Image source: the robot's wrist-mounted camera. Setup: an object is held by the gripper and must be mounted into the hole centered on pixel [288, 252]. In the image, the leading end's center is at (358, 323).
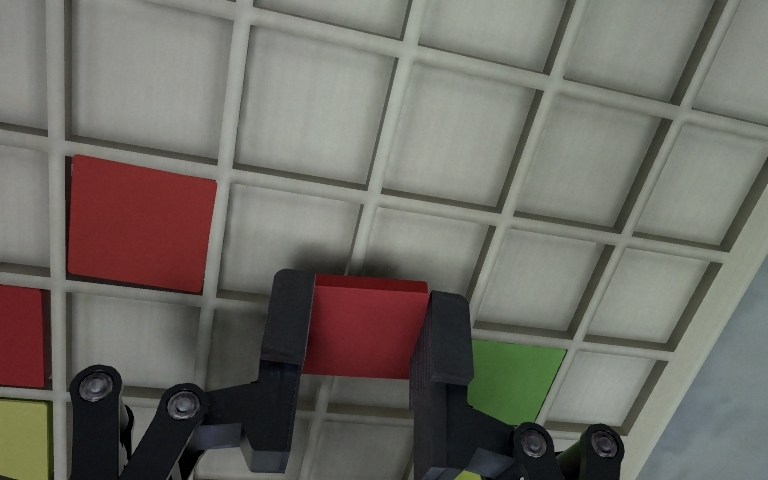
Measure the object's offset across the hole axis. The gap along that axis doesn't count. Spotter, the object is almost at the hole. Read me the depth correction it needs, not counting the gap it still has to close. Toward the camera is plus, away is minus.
+14.7 mm

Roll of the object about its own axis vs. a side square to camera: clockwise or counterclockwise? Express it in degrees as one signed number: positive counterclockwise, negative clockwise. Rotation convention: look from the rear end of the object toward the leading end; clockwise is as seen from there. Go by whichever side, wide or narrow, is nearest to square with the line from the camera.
-4

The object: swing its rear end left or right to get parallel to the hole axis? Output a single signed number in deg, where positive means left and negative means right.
-7

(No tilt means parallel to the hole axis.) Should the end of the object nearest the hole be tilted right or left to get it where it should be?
left

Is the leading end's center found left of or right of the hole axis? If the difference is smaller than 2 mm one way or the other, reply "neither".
Right

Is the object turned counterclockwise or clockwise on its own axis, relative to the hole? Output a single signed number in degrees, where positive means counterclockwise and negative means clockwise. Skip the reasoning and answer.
8

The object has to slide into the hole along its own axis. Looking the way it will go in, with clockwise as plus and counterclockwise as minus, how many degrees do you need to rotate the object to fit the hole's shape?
+8°

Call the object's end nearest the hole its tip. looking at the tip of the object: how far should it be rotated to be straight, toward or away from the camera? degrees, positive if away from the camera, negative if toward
+9°

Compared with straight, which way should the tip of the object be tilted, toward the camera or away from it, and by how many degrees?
Away from the camera, 9°

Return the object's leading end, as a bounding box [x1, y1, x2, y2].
[296, 272, 428, 366]

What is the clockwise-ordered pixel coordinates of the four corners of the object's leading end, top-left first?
(299, 272), (428, 281), (410, 366), (296, 360)

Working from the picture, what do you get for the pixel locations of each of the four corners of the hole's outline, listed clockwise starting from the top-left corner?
(229, 182), (364, 203), (339, 312), (215, 298)

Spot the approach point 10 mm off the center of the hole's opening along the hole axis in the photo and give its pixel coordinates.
(287, 276)

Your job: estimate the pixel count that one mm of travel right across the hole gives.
4.9

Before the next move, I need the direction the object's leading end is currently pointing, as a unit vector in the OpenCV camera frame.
[-0.03, -0.60, 0.80]

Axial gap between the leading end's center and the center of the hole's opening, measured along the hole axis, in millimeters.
7.0 mm

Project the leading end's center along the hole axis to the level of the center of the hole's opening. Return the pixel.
(355, 304)
